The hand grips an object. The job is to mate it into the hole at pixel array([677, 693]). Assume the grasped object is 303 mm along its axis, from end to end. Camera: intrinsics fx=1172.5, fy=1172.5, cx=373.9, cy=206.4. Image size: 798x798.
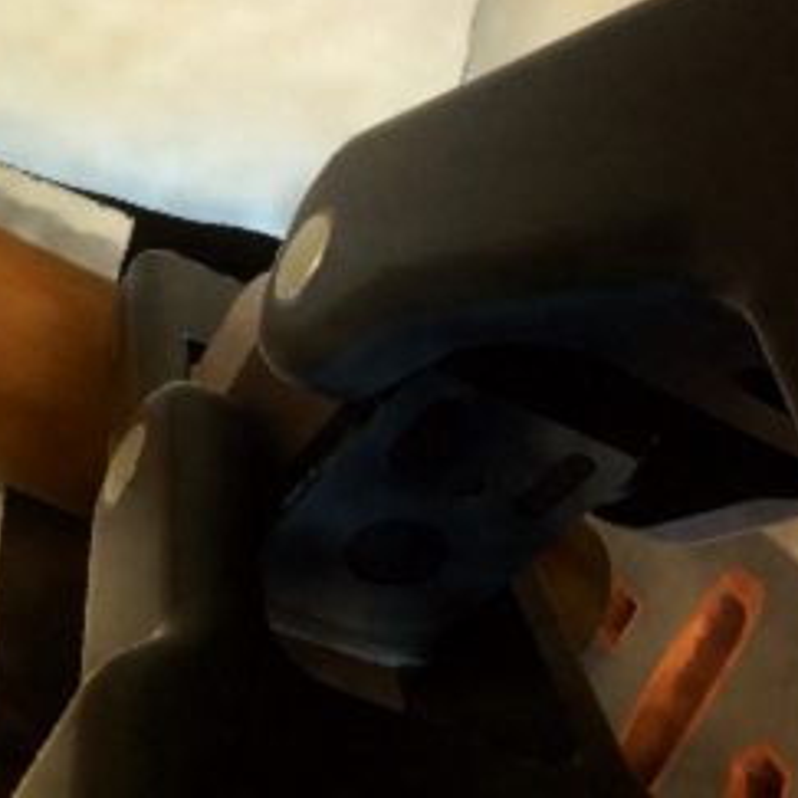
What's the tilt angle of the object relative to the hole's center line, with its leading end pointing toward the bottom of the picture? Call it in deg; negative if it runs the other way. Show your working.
Leading end at (579, 627)
50 mm back along its center line: (170, 439)
If it were straight, that would be at (168, 444)
The difference has a component of 5.2 px toward the top of the picture
At about 10.6 px/mm, that's 5.2 / 10.6 = 0.5 mm
Its rear end leans asin(0.5 / 50) = 1° that way, so its leading end points toward the bottom of the picture
Answer: +1
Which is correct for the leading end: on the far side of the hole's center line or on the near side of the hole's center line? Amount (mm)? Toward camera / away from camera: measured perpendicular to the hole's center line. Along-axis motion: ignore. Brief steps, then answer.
Leading end at (579, 627), hole at (677, 693)
Gap along the axis ≈ 9.3 mm
Pushed straight in, it lands at (646, 657)
Its miss has a component of 41.1 px to the far side
Scale that way ≈ 5.94 px/mm
Offset = 41.1 / 5.94 = 6.9 mm
Answer: 6.9 mm to the far side
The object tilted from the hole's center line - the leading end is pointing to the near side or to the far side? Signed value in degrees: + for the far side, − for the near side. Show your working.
If it were straight, the object would be seen about 57° from end-on
It's seen about 57° from end-on
Its rear end leans 57 - 57 = 0°
Answer: 0
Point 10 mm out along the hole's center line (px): (602, 660)
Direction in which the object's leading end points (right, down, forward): [0.84, 0.46, 0.27]
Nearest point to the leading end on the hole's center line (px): (607, 662)
